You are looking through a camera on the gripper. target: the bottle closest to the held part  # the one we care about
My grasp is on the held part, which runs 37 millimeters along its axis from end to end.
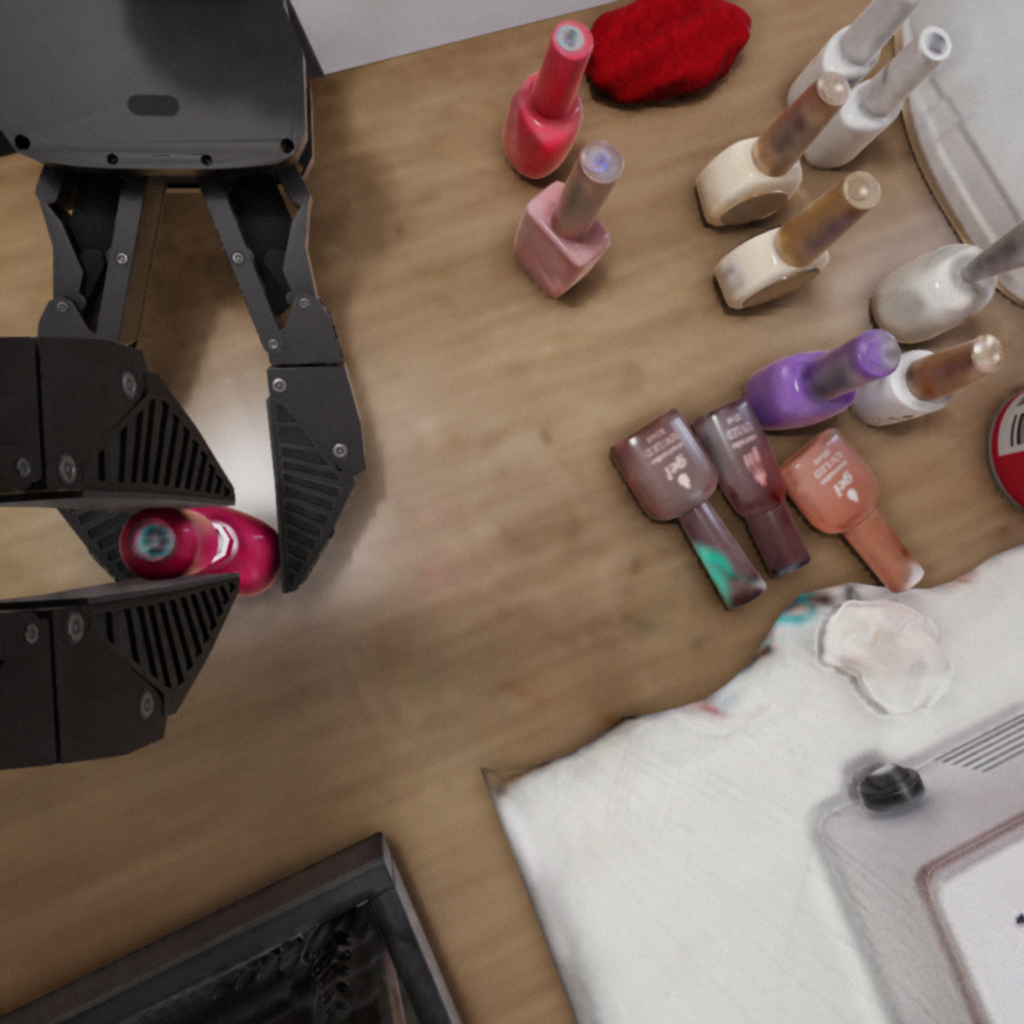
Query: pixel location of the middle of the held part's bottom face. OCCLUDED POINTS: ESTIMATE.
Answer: [184, 542]

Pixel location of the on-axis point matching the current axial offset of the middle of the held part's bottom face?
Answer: [183, 534]

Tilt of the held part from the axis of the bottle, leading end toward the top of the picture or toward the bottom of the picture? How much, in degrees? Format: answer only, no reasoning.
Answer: 4.4° up

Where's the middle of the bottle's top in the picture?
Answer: [206, 542]

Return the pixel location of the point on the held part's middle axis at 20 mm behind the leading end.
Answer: [169, 543]

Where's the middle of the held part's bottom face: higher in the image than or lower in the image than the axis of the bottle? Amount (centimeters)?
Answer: 0.2 cm lower

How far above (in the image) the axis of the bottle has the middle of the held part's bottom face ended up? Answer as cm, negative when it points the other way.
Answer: -0.2

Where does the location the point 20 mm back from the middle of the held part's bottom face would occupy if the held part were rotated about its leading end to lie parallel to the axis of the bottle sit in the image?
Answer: [166, 536]

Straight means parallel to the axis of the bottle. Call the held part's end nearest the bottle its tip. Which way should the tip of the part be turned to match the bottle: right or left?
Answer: Right

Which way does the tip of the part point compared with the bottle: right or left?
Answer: Left

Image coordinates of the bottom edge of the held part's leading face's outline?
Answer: [183, 575]

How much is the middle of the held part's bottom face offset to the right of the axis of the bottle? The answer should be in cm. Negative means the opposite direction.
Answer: 0.0

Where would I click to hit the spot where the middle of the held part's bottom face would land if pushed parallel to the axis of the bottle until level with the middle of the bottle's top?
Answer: [207, 549]
